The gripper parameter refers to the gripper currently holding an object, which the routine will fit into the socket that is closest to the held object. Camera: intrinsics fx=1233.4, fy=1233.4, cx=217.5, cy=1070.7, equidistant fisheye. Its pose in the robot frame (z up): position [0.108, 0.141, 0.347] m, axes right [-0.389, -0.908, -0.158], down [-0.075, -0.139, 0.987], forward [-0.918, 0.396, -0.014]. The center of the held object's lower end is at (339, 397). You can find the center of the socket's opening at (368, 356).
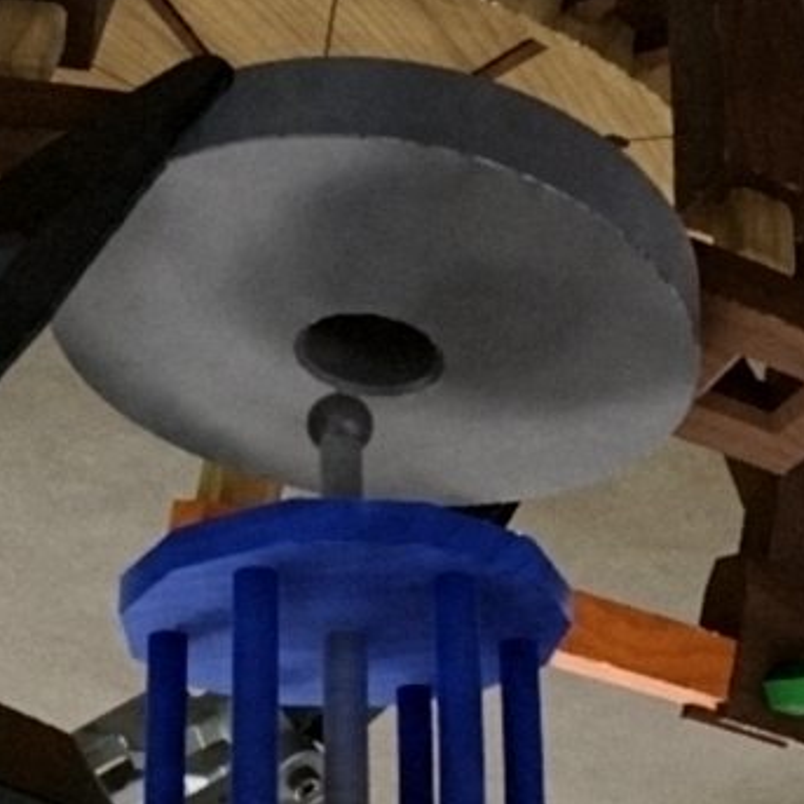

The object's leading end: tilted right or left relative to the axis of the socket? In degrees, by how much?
left, 8.4 degrees
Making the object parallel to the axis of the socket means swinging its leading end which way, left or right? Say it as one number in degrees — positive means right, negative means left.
8.4
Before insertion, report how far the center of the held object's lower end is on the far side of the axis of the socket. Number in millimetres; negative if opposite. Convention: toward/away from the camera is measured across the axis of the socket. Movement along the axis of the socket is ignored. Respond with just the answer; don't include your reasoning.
-1.9
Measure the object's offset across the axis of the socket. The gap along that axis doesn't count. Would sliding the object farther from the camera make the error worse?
No
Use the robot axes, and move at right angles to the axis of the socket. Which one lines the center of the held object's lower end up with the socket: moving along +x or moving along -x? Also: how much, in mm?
-x, 2.8 mm
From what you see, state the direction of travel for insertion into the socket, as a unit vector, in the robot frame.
[0.00, 0.00, -1.00]
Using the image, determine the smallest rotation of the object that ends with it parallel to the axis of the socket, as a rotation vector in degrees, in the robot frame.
[-8, 3, 0]
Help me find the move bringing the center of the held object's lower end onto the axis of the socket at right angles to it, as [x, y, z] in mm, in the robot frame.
[-2.8, -1.9, 0.0]
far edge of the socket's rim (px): (362, 392)
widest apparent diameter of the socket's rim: 142 px
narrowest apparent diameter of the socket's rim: 76 px
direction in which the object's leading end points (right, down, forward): [0.01, -1.00, 0.02]
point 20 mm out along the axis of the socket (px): (349, 491)
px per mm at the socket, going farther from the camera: 4.4
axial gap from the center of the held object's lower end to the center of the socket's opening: 8.1 mm
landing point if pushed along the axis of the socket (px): (347, 344)
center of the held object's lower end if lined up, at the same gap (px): (361, 408)
